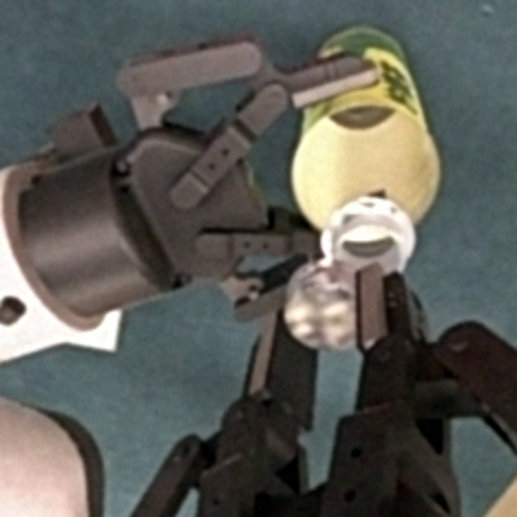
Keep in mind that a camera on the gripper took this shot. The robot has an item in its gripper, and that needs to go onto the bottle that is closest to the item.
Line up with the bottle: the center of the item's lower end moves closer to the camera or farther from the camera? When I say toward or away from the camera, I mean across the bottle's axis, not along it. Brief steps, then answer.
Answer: Leading end at [330, 295], bottle at [369, 258]
Gap along the axis ≈ 14.0 mm
Pushed straight on, it lands at [331, 270]
Its miss has a component of 11.0 px farther from the camera
Scale that way ≈ 2.47 px/mm
Offset = 11.0 / 2.47 = 4.5 mm
Answer: Closer

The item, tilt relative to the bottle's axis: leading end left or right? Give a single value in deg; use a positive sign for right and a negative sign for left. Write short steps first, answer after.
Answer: Leading end at [330, 295]
10 mm back along its center line: [329, 314]
If it were straight, that would be at [330, 314]
The difference has a component of 1.1 px left
At about 3.24 px/mm, that's 1.1 / 3.24 = 0.3 mm
Its back end leans asin(0.3 / 10) = 2° that way, so its leading end points right
Answer: 2

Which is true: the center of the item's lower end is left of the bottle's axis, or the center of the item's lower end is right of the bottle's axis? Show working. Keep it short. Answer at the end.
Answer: Leading end at [330, 295], bottle at [369, 258]
Gap along the axis ≈ 14.0 mm
Pushed straight on, it lands at [331, 270]
Its miss has a component of 38.1 px left
Scale that way ≈ 2.96 px/mm
Offset = 38.1 / 2.96 = 12.9 mm
Answer: Left
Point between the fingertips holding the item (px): [335, 321]
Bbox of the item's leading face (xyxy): [287, 258, 374, 328]
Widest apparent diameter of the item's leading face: 87 px
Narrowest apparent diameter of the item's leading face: 70 px
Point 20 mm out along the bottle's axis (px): [371, 294]
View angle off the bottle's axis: 33 degrees
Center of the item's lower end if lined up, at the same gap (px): [370, 282]
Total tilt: 2 degrees
